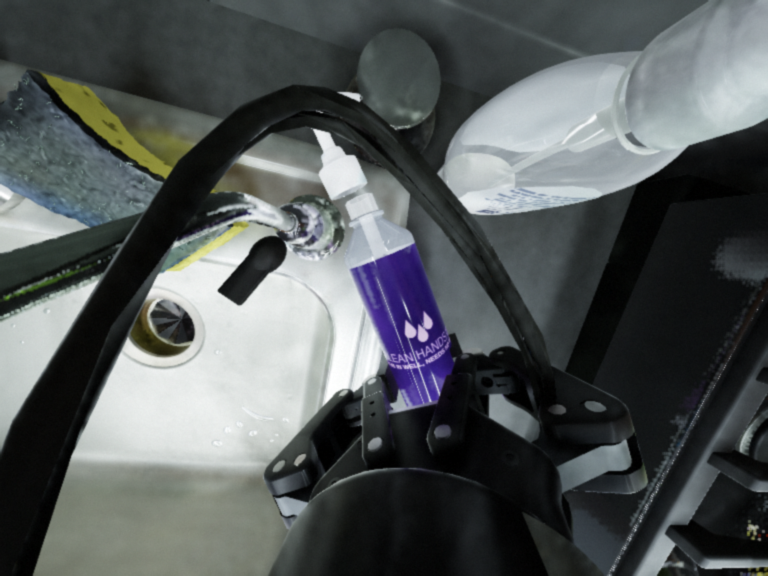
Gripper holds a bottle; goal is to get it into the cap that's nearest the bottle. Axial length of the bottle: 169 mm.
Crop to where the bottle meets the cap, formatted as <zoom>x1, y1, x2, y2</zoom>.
<zoom>290, 160, 430, 300</zoom>
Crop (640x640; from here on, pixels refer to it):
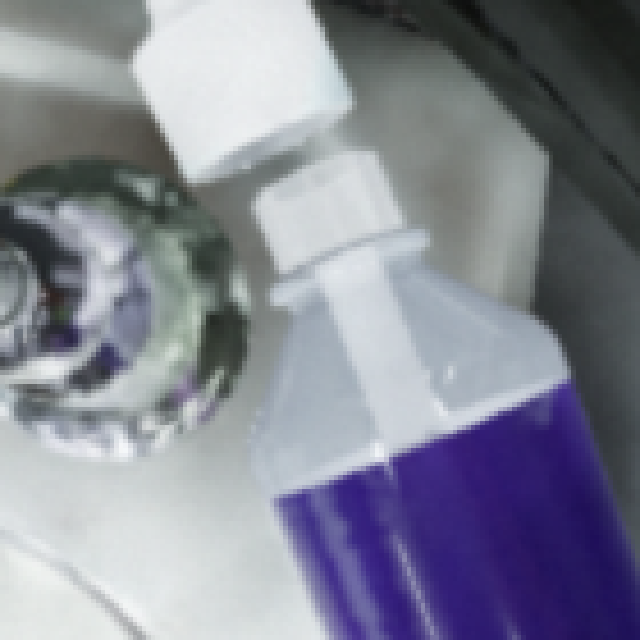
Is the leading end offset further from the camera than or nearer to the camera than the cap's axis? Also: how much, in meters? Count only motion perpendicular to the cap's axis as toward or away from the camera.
Unclear from this view: probably between 0.0010 m nearer and 0.0170 m further. I'd look again from closer, or from another side.
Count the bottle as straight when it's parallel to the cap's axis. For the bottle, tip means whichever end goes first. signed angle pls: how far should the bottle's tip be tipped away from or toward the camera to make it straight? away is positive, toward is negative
-6°
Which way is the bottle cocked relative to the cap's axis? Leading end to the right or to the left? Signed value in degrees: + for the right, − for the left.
3
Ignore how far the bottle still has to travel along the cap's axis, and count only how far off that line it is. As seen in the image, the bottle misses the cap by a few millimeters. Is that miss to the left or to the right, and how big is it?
To the right, 3.3 mm
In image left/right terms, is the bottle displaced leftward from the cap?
No
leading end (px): (313, 179)
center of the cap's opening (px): (270, 144)
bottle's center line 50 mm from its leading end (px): (445, 513)
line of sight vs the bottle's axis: 79°
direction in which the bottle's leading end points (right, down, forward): [-0.37, -0.91, -0.19]
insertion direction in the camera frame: [-0.41, -0.86, -0.29]
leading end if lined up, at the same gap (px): (290, 186)
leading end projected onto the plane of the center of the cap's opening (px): (294, 138)
